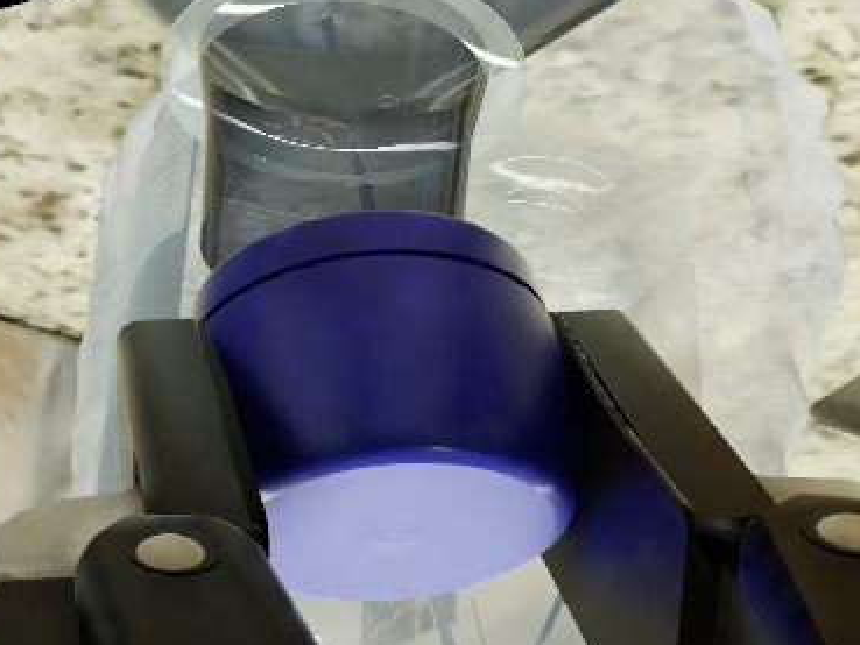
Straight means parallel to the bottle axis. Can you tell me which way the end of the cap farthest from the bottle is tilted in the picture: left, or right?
Right

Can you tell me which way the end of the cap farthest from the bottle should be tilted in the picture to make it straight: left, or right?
Left

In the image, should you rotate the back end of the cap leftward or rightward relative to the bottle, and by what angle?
Leftward, 9°

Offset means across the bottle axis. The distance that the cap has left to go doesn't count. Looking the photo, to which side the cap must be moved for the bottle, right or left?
Left

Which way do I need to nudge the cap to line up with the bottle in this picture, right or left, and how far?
Left, 2.9 mm
